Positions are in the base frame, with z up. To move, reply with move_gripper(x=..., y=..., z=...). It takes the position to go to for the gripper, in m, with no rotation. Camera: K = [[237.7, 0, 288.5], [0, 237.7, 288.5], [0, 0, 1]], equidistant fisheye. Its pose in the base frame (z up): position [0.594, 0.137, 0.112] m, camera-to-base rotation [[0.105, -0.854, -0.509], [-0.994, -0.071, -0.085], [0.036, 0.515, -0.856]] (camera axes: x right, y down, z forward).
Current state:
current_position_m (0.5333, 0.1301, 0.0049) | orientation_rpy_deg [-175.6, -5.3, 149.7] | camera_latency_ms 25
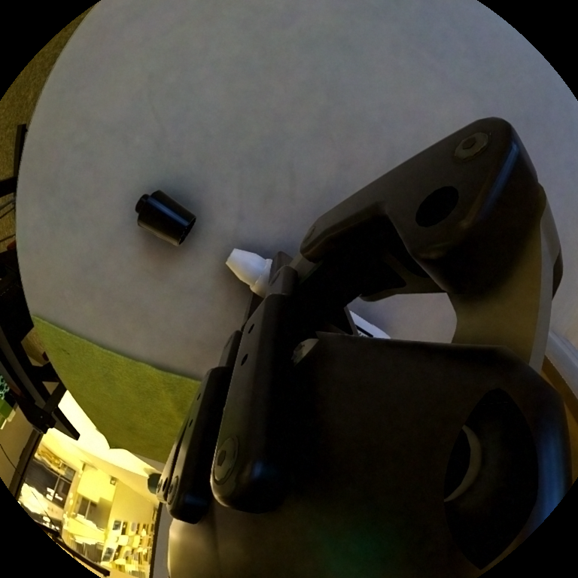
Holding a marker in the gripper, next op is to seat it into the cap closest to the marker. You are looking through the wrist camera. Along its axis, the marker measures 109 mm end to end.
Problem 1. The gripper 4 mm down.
move_gripper(x=0.5333, y=0.1301, z=0.0009)
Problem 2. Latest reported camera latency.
25 ms
